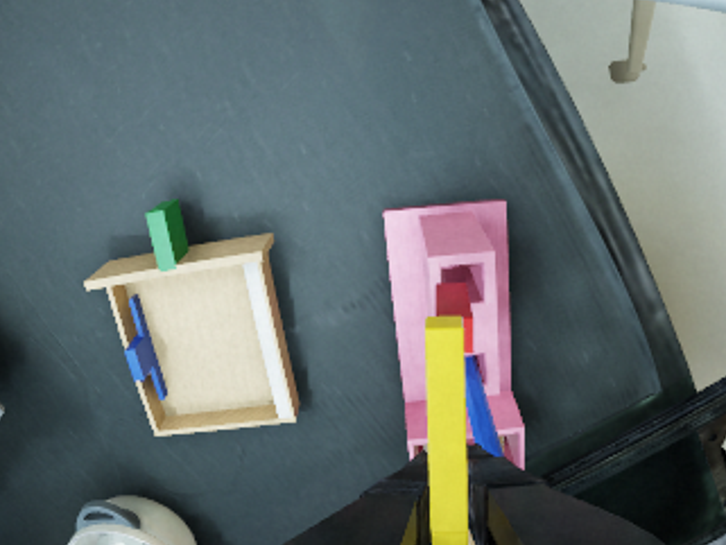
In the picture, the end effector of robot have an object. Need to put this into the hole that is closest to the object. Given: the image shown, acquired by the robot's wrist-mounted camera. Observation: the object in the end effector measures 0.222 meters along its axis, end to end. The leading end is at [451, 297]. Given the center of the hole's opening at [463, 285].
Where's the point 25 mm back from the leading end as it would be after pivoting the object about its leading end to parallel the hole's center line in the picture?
[456, 318]

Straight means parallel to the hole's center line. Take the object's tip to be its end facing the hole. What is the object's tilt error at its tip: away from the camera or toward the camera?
The tip is off by 8.2° away from the camera.

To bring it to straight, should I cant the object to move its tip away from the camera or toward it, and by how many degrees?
Tip toward the camera, 8.2°

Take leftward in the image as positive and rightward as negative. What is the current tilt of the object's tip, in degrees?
-2.2°

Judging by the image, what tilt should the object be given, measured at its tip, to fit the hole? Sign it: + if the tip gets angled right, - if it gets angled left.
-2.2°

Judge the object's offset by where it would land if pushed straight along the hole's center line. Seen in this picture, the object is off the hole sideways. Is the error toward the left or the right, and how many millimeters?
Toward the left, 8 mm

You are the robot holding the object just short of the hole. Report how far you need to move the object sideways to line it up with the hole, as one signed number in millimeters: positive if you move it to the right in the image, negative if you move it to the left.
+8 mm

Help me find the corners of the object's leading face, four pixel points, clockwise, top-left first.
[435, 283], [466, 282], [466, 312], [436, 313]

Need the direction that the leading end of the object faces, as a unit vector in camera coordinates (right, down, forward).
[-0.03, -0.37, 0.93]

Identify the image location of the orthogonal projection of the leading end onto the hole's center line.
[467, 296]

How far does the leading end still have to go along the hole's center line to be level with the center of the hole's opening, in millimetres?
Unclear at this size: about 0 to 29 mm. A closer look would settle it.

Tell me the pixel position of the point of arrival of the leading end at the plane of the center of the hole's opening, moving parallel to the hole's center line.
[448, 286]

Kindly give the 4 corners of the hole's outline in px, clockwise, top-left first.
[440, 267], [483, 263], [485, 303], [443, 307]

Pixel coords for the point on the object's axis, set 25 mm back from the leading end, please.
[452, 311]

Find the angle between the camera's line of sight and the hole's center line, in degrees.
21.8
